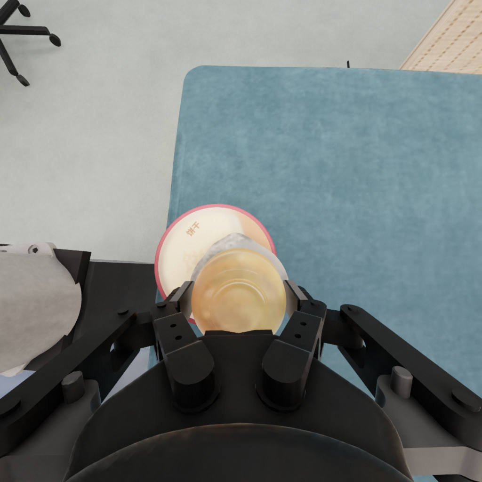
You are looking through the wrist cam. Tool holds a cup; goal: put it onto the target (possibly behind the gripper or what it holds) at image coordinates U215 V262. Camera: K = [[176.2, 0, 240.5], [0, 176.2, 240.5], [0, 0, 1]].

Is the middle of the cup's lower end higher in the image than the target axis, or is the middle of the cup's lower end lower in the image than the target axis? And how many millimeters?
lower, 21.1 mm
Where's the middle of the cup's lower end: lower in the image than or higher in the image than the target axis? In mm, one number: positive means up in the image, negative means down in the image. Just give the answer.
-21.1
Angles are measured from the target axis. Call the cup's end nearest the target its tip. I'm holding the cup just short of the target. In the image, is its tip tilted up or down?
Up
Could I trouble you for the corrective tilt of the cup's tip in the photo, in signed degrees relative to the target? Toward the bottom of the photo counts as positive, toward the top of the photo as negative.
+4°
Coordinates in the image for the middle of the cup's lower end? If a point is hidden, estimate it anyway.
(238,285)
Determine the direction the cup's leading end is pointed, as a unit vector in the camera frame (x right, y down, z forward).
[0.00, 0.08, 1.00]
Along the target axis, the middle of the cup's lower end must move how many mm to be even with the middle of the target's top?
Can't tell exactly from nearly end-on: probably 2 to 20 mm. A look from the side would help.
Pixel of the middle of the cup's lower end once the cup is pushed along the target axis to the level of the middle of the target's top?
(238,284)
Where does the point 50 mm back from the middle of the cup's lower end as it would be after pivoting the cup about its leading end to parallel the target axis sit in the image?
(237,293)
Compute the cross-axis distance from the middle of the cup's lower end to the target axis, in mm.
30.7 mm
